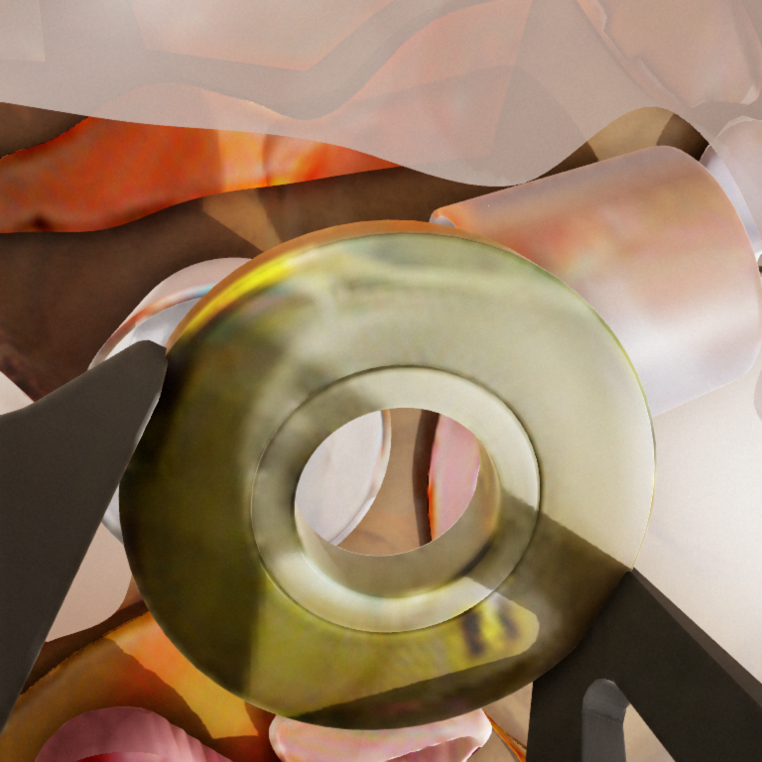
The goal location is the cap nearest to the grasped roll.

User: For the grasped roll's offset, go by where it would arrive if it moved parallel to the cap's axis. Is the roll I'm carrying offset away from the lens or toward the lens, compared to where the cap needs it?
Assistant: It's offset toward the lens.

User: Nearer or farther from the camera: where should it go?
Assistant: farther

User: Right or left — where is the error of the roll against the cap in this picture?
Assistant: Right

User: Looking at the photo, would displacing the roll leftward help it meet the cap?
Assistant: Yes

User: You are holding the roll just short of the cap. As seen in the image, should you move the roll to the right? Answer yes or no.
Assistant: No

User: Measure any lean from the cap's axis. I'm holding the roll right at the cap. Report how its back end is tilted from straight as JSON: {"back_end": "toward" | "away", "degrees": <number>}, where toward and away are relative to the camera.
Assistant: {"back_end": "away", "degrees": 2}

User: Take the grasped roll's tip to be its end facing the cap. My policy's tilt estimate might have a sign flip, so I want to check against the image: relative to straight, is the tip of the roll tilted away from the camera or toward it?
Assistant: The tip is tilted toward the camera.
